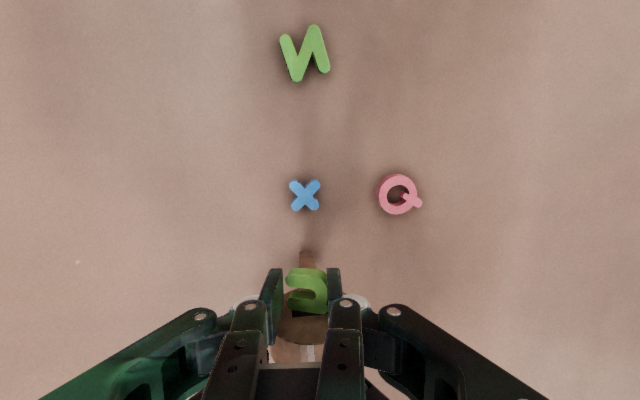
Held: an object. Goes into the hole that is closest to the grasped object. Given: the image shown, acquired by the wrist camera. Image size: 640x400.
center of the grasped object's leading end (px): [310, 308]
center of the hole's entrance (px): [313, 310]
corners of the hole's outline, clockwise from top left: [291, 307], [333, 303], [335, 313], [291, 317]
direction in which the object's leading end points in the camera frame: [0.07, 0.97, 0.23]
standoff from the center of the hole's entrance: 2.4 mm
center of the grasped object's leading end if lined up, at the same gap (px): [312, 306]
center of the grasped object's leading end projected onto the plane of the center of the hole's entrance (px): [310, 312]
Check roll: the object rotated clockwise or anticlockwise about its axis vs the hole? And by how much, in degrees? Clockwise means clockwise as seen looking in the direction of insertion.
19° clockwise
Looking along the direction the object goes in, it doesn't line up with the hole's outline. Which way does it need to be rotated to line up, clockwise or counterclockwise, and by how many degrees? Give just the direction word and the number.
counterclockwise 19
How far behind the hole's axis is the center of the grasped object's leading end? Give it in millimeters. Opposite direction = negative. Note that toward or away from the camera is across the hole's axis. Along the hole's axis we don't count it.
-1.7
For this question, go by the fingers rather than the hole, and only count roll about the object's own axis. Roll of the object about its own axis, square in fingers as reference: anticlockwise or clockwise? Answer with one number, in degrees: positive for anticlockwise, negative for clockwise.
-14
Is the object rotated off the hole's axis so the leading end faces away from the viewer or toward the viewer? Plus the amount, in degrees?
1° toward
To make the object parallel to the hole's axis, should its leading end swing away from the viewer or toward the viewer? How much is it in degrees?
1° away
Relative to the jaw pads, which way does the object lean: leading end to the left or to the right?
right
